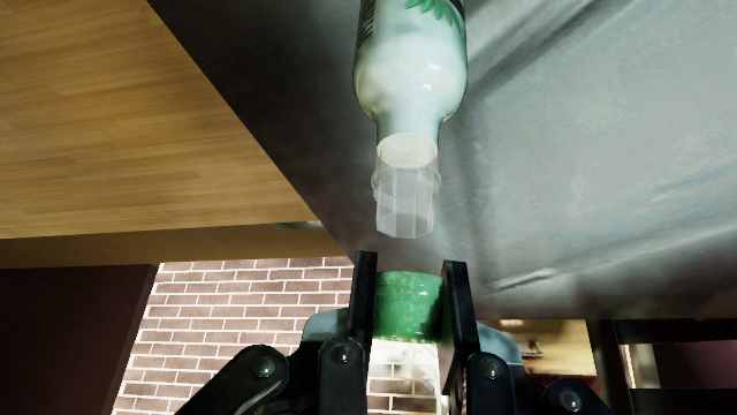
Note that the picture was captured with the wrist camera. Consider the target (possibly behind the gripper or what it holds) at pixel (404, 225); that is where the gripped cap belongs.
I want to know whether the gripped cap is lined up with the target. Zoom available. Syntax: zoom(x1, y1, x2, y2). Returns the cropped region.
zoom(320, 160, 530, 370)
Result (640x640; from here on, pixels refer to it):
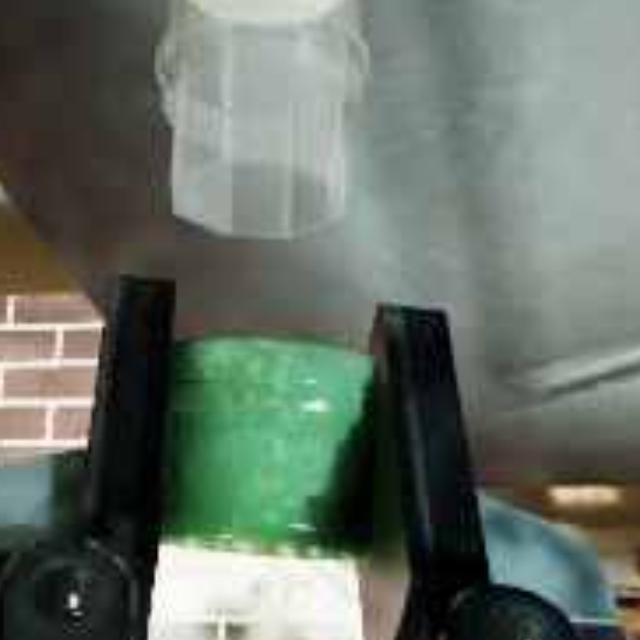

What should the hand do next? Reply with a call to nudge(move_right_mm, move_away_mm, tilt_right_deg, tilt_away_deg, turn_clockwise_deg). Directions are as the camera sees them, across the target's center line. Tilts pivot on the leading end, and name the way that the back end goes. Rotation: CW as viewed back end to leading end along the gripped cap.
nudge(-1.7, -2.3, 1, -10, 0)
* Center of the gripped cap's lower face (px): [267, 361]
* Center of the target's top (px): [257, 200]
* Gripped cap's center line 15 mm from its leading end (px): [259, 502]
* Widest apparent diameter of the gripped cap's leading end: 233 px
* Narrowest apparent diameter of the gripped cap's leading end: 43 px
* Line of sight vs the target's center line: 63°
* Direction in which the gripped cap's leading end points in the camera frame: [0.08, -0.94, 0.32]
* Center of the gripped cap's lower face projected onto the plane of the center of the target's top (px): [271, 209]
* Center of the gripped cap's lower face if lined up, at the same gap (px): [251, 352]
